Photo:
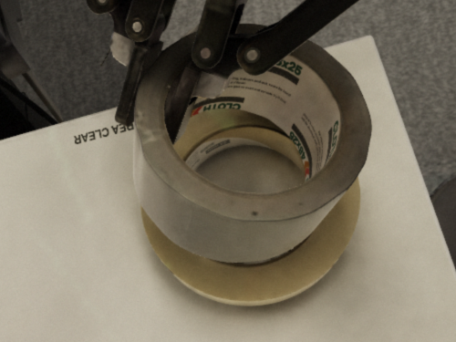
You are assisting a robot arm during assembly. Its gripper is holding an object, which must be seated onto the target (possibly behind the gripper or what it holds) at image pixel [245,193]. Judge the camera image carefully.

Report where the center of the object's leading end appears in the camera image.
(231, 171)

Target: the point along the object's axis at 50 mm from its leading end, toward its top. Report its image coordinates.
(251, 113)

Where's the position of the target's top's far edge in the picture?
(236, 96)

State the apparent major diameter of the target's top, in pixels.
221 px

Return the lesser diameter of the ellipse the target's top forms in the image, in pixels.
205 px

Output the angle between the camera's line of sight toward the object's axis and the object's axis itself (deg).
31 deg

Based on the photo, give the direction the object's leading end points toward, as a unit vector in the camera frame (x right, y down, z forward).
[0.02, 0.37, 0.93]

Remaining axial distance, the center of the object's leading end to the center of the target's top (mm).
16.2 mm

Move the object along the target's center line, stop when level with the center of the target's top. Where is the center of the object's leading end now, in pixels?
(232, 181)

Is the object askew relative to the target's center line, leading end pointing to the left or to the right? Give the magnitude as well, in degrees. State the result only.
Left, 13 deg

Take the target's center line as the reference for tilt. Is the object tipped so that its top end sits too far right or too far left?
right

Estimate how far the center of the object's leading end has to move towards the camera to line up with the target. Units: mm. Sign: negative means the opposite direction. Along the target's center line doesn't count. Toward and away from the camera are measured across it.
7.8

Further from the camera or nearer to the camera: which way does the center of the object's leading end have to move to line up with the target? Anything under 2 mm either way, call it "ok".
Nearer

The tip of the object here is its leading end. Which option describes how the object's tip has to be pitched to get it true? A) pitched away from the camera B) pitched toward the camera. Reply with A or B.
A

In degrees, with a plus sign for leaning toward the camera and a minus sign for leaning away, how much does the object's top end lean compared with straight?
-8°
